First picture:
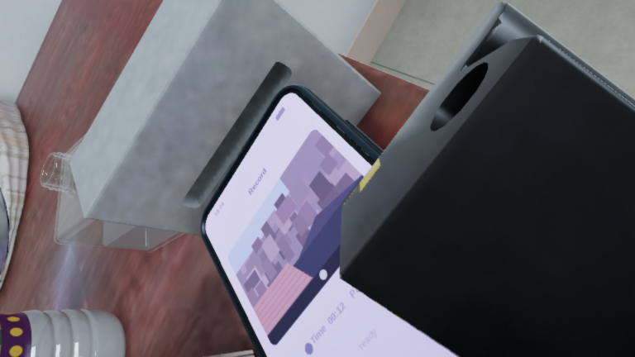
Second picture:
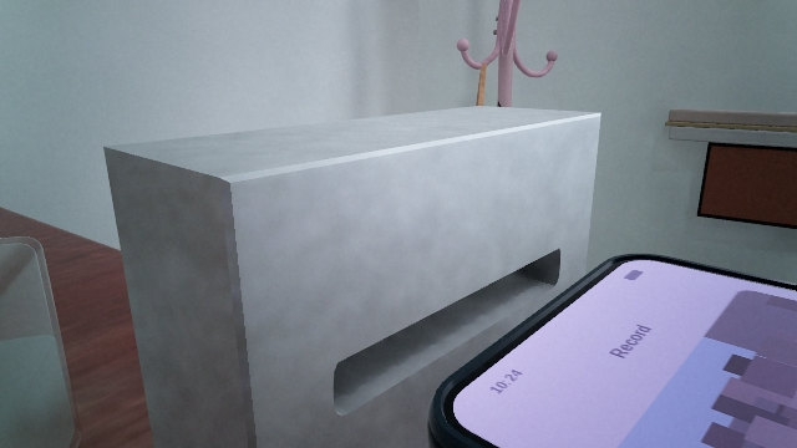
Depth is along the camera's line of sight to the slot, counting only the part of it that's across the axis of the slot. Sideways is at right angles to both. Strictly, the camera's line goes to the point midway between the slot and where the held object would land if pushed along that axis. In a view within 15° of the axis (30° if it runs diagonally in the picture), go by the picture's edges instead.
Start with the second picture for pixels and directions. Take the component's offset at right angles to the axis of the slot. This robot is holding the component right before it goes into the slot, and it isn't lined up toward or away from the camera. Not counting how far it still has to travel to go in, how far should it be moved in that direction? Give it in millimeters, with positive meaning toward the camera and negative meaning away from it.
-0.9 mm
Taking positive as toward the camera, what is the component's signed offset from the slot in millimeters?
+0.9 mm
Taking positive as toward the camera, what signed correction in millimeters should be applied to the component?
-0.9 mm
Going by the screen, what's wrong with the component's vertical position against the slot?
It's high
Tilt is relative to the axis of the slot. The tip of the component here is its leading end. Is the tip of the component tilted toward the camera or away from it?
away
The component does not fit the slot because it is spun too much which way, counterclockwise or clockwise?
counterclockwise
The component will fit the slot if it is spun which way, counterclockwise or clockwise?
clockwise
